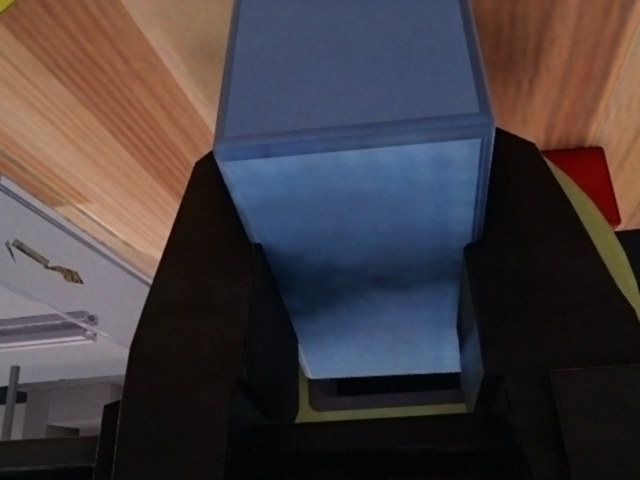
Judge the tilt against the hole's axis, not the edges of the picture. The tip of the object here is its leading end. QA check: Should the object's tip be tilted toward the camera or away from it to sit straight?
The tip should be tilted 12.9° away from the camera.

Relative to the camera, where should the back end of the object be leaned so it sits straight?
Toward the camera

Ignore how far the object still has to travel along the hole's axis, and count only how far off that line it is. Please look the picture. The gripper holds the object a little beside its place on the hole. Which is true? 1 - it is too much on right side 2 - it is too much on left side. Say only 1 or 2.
2

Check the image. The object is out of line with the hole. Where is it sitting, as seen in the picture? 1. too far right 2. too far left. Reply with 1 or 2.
2
